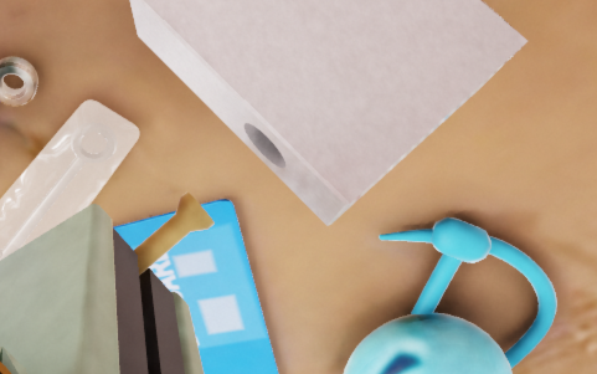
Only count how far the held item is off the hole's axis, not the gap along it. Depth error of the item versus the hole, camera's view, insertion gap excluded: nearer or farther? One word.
farther
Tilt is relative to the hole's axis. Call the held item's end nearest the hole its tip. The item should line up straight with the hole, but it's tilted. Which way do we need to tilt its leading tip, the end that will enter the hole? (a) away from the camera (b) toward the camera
a
